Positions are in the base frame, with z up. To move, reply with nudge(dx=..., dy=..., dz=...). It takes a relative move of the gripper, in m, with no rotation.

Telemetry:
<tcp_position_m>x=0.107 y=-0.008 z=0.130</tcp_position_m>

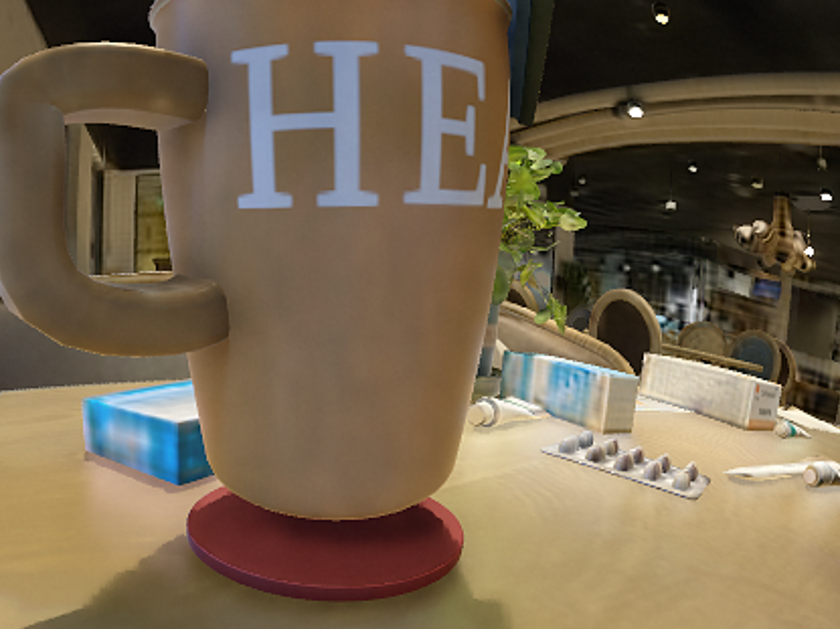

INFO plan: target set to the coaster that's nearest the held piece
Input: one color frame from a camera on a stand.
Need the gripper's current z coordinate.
0.130 m
